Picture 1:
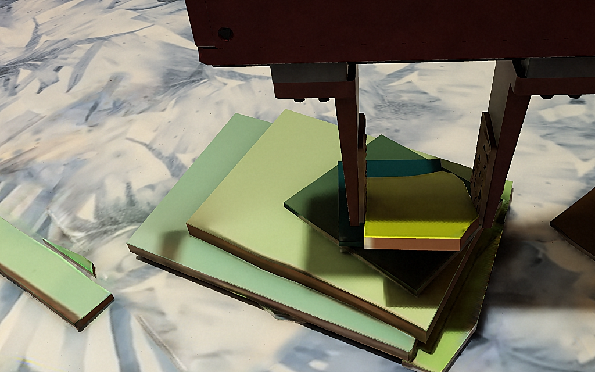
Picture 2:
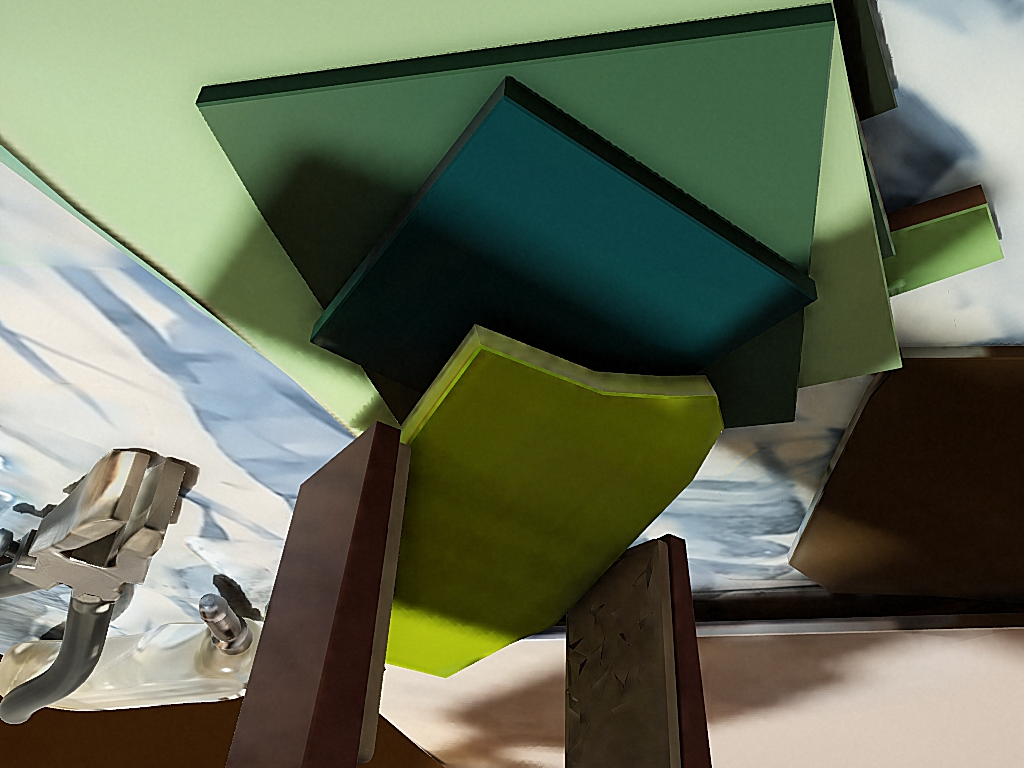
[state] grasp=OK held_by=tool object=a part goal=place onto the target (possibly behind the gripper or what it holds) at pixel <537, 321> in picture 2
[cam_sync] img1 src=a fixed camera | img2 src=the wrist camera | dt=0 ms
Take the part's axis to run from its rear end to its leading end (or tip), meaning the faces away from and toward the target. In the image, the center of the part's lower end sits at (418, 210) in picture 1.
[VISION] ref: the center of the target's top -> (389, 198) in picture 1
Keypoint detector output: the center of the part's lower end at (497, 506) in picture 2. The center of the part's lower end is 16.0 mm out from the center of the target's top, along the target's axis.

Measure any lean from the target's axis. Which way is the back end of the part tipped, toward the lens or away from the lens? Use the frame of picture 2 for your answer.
Toward the lens
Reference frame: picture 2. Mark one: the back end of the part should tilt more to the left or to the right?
left
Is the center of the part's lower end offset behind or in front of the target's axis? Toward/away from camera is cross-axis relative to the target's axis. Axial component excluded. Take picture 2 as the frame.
Behind
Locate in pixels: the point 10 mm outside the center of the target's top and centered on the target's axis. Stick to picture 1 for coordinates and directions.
(389, 182)
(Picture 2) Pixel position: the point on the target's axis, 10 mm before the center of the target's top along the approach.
(534, 380)
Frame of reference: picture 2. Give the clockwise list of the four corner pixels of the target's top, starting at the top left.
(505, 95), (823, 301), (559, 457), (286, 339)
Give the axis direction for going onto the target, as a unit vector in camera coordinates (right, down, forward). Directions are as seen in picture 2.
[0.07, -0.82, 0.57]
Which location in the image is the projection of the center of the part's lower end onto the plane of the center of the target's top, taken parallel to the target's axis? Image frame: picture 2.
(504, 417)
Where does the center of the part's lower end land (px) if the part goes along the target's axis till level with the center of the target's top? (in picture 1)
(417, 236)
